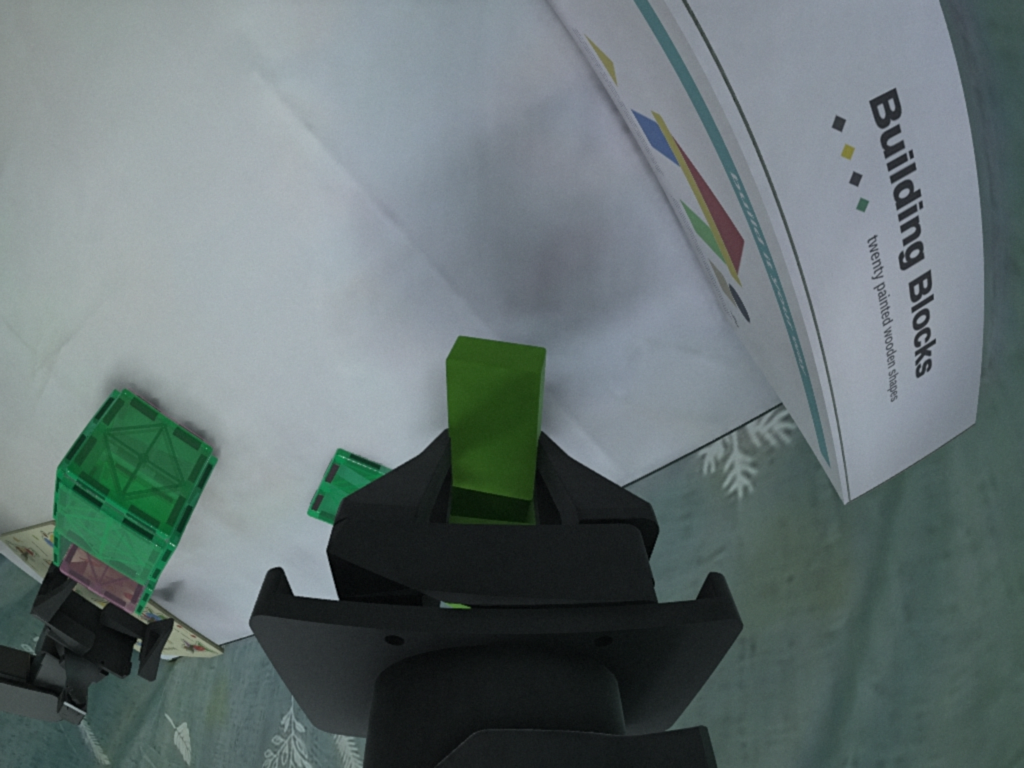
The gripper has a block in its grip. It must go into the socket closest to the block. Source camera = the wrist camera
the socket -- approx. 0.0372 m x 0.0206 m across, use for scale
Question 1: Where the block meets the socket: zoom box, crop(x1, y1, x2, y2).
crop(320, 230, 660, 570)
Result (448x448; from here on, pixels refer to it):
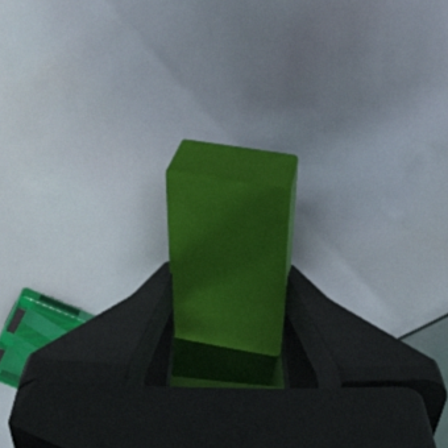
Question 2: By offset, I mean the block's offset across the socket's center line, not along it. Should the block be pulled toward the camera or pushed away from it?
pushed
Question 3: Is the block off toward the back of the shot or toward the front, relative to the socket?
Toward the front
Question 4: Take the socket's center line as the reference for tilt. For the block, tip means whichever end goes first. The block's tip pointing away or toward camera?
away
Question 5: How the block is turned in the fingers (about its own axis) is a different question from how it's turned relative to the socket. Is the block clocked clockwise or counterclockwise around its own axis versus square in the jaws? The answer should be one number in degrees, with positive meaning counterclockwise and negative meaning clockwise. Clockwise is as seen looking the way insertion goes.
-12
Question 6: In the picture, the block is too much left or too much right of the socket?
Too much left
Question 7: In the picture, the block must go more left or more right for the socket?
More right
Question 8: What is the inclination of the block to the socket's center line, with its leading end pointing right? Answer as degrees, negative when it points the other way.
6
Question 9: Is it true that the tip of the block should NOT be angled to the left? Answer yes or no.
no
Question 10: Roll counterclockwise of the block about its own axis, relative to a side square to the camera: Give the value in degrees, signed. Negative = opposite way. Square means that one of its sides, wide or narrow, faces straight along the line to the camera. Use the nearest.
-8
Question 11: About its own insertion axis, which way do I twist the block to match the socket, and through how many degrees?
Counterclockwise, through 11 degrees.
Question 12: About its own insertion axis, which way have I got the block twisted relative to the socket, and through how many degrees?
Clockwise, through 11 degrees.
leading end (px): (230, 329)
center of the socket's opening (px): (229, 357)
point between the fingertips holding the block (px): (228, 281)
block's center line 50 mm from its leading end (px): (241, 190)
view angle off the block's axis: 42 degrees
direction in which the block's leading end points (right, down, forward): [-0.07, 0.79, 0.61]
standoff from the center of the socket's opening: 24 mm
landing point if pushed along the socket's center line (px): (218, 379)
